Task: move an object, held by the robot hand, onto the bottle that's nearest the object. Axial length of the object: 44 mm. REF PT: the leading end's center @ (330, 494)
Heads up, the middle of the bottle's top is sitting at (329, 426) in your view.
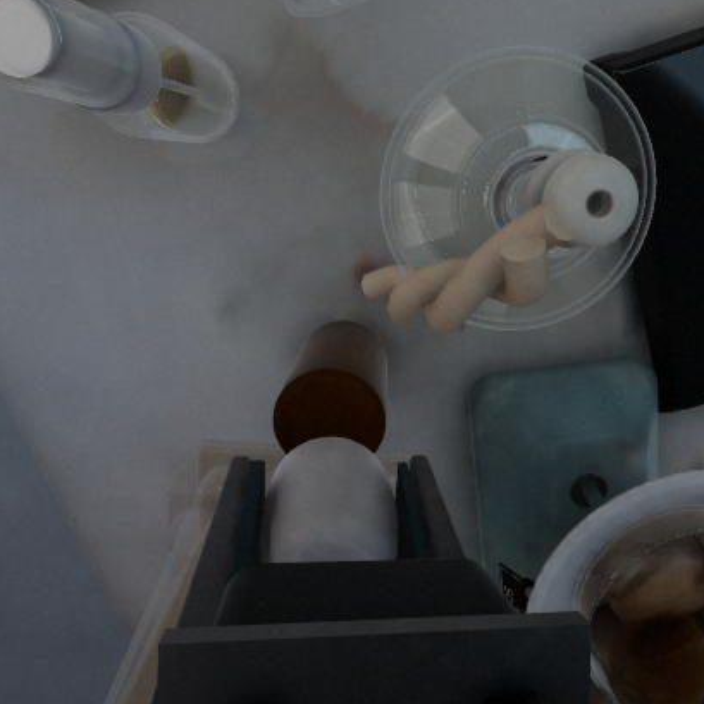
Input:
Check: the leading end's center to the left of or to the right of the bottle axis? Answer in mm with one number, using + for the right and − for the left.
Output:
3.2
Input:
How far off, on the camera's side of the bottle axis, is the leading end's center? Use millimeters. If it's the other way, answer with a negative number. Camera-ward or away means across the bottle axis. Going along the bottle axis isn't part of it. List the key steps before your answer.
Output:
Leading end at (330, 494), bottle at (329, 426)
Gap along the axis ≈ 22.1 mm
Pushed straight on, it lands at (336, 453)
Its miss has a component of 25.7 px further from the camera
Scale that way ≈ 3.27 px/mm
Offset = 25.7 / 3.27 = 7.9 mm
So: -7.9
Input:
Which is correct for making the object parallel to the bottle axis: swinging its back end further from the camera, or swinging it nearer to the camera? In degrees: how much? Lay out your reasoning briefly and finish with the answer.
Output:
If it were straight, the object would be seen about 30° from end-on
It's seen about 21° from end-on
Its back end leans 30 - 21 = 9° nearer to the camera, so its leading end points further from the camera
So: 9 deg further
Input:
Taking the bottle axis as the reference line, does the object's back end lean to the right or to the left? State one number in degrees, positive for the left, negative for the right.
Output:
-3
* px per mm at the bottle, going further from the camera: 3.3
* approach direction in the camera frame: [-0.04, -0.29, 0.96]
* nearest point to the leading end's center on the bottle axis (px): (322, 463)
